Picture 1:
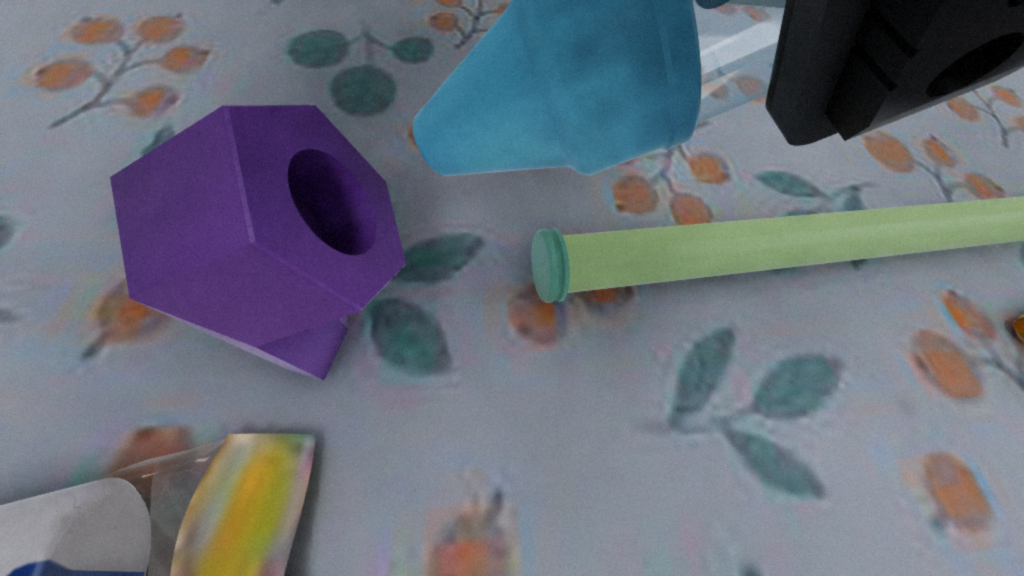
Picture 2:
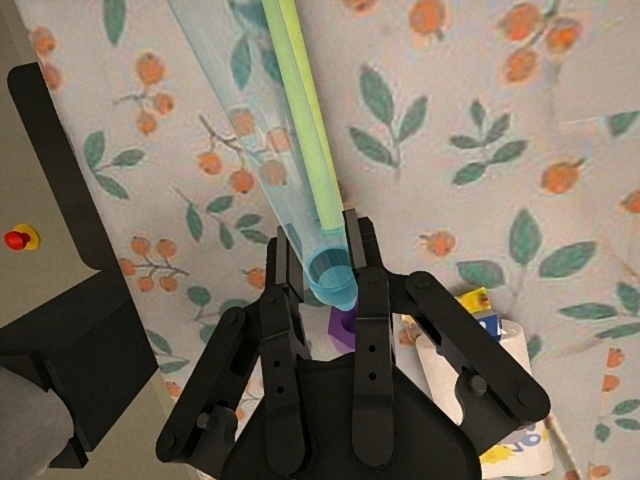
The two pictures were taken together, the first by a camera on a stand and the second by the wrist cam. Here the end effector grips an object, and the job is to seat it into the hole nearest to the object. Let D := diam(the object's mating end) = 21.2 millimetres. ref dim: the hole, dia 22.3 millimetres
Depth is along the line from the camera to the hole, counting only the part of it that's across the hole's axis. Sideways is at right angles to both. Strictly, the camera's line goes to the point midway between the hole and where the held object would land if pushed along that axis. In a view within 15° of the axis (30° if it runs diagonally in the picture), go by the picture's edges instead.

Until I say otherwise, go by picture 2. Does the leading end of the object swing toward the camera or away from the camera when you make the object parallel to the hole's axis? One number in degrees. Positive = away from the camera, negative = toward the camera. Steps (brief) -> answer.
If it were straight, the object would be seen about 32° from end-on
It's seen about 32° from end-on
Its back end leans 32 - 32 = 0°
Answer: 0
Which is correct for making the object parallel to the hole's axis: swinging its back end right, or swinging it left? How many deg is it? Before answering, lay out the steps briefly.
Leading end at [346, 303]
50 mm back along its center line: [328, 258]
If it were straight, that would be at [329, 257]
The difference has a component of 1.3 px left
At about 1.82 px/mm, that's 1.3 / 1.82 = 0.7 mm
Its back end leans asin(0.7 / 50) = 1° that way, so its leading end points right
Answer: right, 1 deg
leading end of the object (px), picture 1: [428, 148]
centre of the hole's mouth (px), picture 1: [338, 203]
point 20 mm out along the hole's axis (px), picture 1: [420, 165]
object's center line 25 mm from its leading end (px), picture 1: [554, 86]
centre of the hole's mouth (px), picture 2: [355, 318]
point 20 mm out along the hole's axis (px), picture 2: [350, 304]
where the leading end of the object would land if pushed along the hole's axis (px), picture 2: [352, 320]
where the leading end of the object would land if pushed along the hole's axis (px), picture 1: [336, 191]
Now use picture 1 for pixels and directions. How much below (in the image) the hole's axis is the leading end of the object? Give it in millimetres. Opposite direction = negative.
-2.1
